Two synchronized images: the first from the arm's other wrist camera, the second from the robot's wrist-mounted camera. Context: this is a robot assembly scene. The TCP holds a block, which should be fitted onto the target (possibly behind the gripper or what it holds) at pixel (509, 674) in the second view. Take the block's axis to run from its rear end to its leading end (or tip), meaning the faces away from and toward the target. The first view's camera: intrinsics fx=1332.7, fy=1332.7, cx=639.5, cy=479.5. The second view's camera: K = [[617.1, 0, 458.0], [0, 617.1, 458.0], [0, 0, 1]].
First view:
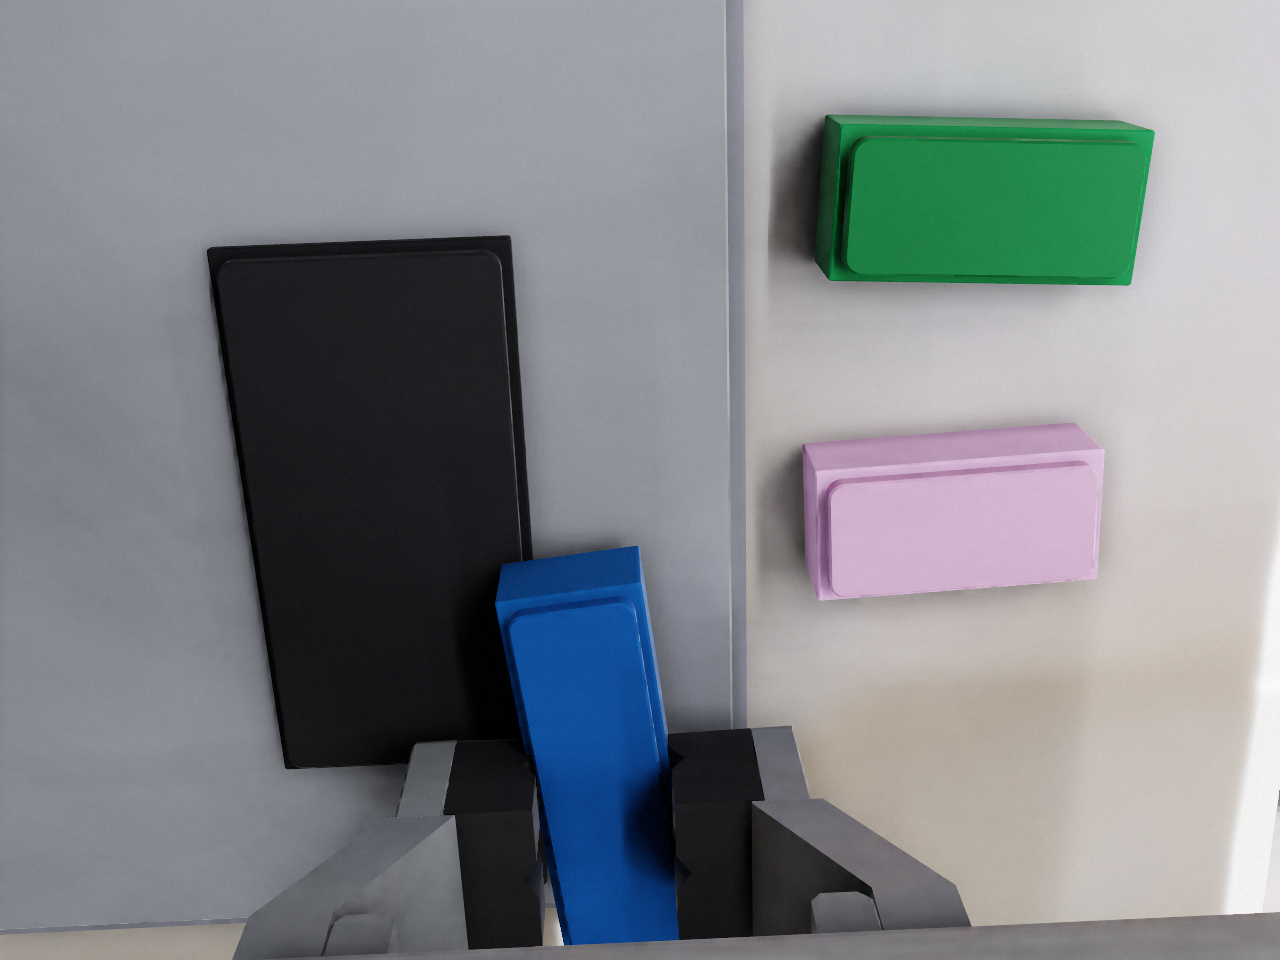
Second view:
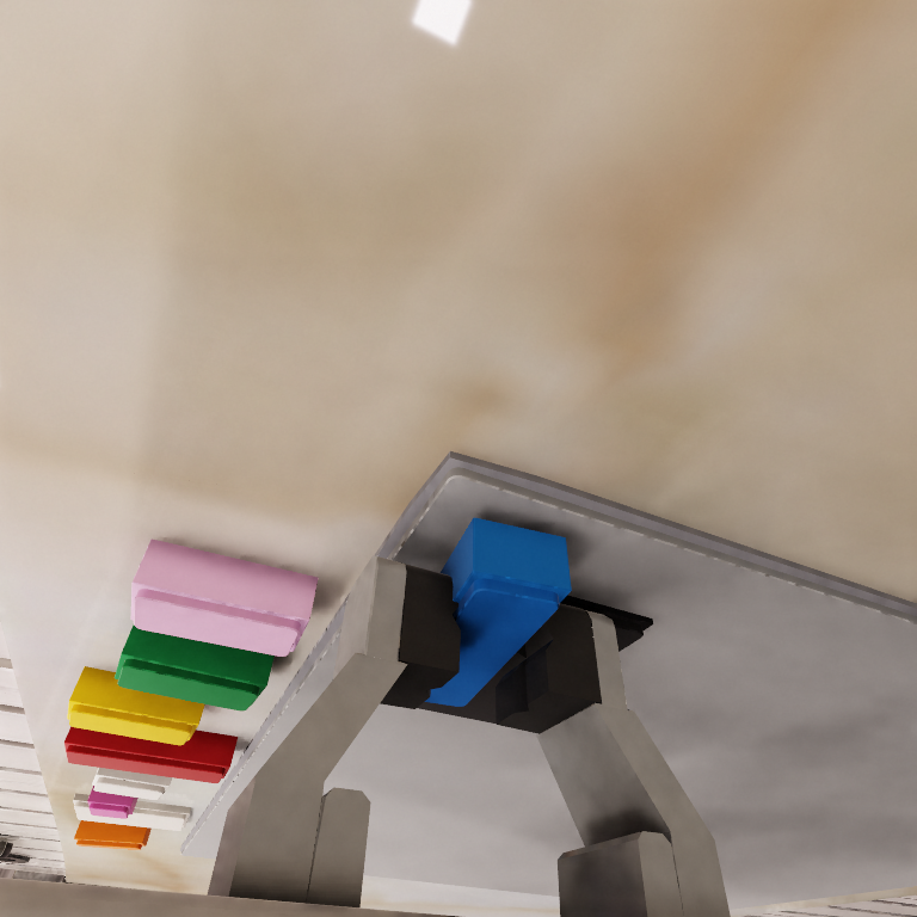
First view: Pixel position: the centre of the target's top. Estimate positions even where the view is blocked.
(386, 529)
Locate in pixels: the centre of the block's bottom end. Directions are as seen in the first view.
(601, 734)
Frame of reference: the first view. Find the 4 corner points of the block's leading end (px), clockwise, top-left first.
(500, 564), (639, 545), (692, 887), (568, 903)
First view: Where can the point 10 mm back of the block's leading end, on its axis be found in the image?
(601, 782)
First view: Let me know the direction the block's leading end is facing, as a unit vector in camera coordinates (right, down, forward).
[-0.02, -0.37, 0.93]
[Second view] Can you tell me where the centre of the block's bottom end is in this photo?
(470, 598)
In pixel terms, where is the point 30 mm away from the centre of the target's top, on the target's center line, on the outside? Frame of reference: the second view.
(512, 824)
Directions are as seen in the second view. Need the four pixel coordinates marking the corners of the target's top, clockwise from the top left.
(398, 705), (516, 599), (649, 634), (503, 726)
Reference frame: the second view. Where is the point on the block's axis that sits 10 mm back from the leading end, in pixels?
(469, 649)
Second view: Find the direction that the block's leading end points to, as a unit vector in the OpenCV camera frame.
[0.02, -0.75, 0.67]
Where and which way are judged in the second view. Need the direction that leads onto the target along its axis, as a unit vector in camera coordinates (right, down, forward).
[0.03, -0.75, 0.66]
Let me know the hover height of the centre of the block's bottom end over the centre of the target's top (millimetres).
0.3
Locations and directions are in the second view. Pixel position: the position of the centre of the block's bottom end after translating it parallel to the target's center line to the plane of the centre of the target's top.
(470, 596)
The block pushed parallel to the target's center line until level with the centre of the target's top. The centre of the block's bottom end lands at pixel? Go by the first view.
(601, 733)
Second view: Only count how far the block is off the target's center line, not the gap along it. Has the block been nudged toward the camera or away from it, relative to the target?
Toward it
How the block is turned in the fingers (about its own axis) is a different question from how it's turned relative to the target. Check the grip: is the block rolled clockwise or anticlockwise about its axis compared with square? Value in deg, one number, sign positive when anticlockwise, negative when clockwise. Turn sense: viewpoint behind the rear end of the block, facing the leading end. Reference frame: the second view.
6
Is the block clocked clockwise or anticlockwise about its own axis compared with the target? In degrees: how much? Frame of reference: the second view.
6° anticlockwise
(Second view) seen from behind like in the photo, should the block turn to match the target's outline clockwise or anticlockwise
clockwise
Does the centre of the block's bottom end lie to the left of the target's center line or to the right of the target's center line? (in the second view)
Left
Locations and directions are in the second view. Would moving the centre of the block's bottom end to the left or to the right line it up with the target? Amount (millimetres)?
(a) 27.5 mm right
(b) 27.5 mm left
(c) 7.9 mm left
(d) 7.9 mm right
d
